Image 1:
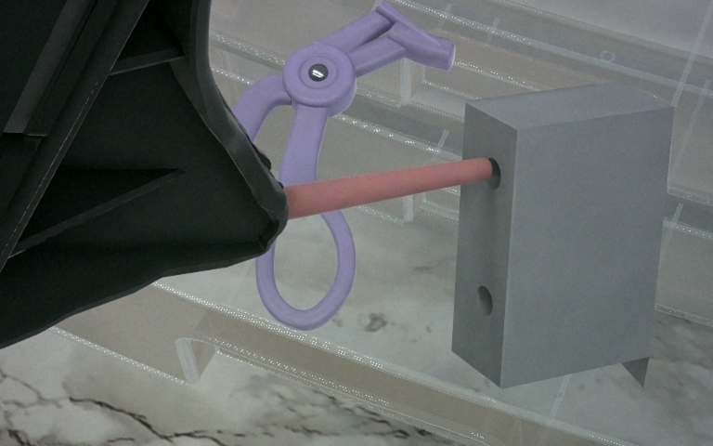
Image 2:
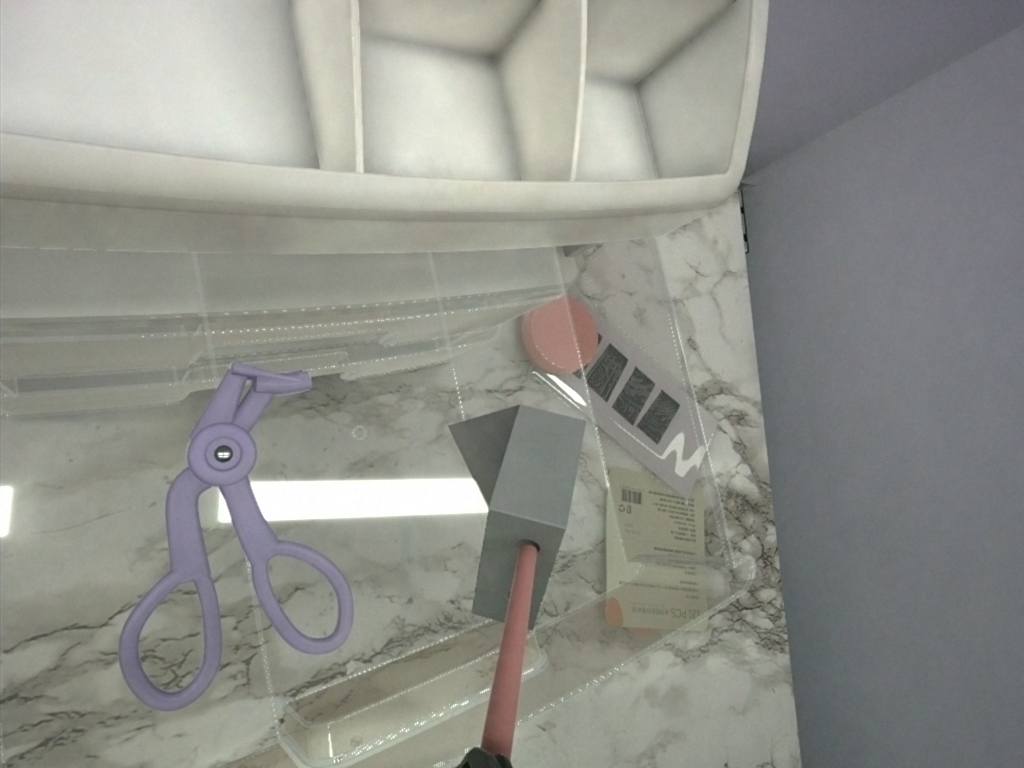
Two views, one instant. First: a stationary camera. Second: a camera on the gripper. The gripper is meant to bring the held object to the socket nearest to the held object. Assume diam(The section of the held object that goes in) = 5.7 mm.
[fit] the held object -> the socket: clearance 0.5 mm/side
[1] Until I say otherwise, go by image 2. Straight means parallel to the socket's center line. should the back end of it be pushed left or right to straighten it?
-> left

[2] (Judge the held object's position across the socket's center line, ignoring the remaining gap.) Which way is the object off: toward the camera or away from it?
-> Toward the camera, 1.5 mm.

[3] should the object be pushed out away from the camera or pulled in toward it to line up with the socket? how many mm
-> pushed out away from the camera, 1.5 mm

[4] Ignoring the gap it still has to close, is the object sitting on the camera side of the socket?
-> Yes
